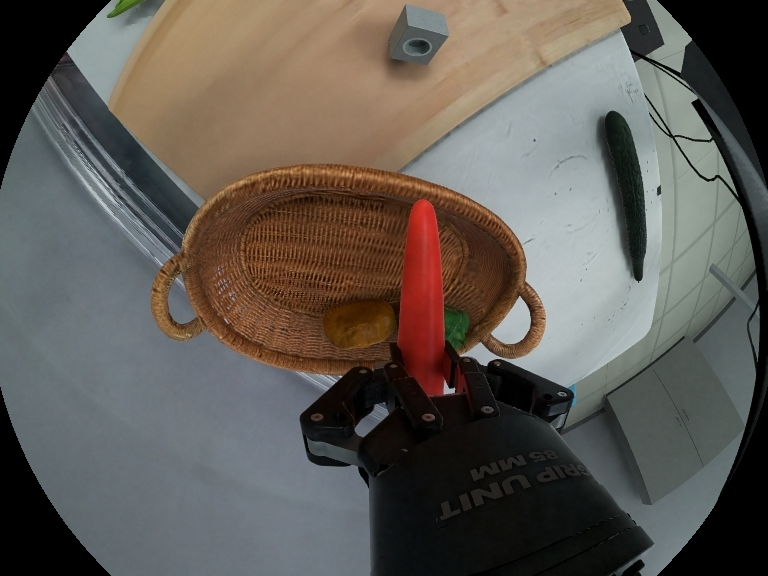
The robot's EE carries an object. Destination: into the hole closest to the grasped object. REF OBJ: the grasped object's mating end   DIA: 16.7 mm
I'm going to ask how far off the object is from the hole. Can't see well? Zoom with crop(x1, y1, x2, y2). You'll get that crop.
crop(250, 0, 590, 340)
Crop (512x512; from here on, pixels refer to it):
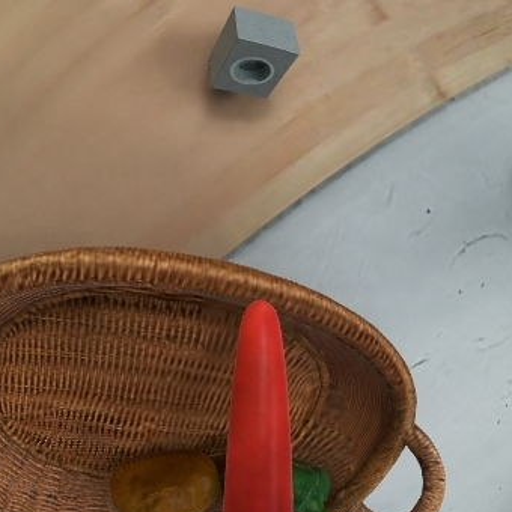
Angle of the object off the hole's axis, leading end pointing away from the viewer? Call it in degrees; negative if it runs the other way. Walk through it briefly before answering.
If it were straight, the object would be seen about 77° from end-on
It's seen about 86° from end-on
Its tail end leans 86 - 77 = 9° away from the viewer, so its leading end points toward the viewer
=> -9
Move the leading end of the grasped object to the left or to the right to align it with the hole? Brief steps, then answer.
Leading end at (259, 300), hole at (252, 71)
Gap along the axis ≈ 128.6 mm
Pushed straight in, it lands at (244, 78)
Its miss has a component of 8.9 px to the left
Scale that way ≈ 1.93 px/mm
Offset = 8.9 / 1.93 = 4.6 mm
=> right
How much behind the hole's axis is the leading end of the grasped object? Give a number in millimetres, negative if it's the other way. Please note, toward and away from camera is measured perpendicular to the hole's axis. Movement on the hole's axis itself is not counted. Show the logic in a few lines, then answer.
Leading end at (259, 300), hole at (252, 71)
Gap along the axis ≈ 128.6 mm
Pushed straight in, it lands at (244, 78)
Its miss has a component of 6.7 px away from the viewer
Scale that way ≈ 1.19 px/mm
Offset = 6.7 / 1.19 = 5.6 mm
=> 5.6
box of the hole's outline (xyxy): [233, 59, 270, 82]
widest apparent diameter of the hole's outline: 37 px
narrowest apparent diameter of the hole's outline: 23 px
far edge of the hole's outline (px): (253, 82)
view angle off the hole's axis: 45 degrees
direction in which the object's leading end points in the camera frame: [-0.04, -0.97, -0.25]
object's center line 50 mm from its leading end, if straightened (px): (262, 415)
